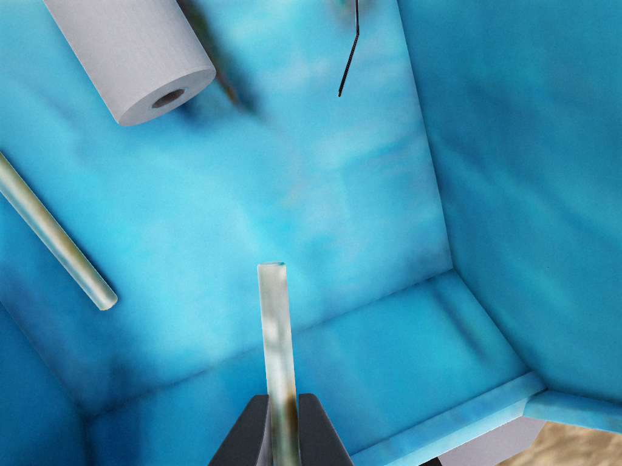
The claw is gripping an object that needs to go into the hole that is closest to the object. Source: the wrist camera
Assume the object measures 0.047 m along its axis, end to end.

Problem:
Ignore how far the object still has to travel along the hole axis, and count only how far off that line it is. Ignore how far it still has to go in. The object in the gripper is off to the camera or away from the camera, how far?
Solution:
Away from the camera, 4.9 mm.
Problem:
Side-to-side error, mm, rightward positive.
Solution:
0.8 mm
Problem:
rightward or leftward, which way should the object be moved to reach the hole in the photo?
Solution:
leftward
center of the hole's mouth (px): [168, 98]
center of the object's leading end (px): [271, 262]
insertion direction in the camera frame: [-0.50, -0.86, -0.10]
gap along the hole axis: 33.0 mm
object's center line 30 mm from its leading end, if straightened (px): [352, 400]
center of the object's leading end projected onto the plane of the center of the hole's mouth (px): [175, 102]
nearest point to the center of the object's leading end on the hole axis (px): [268, 267]
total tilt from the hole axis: 26°
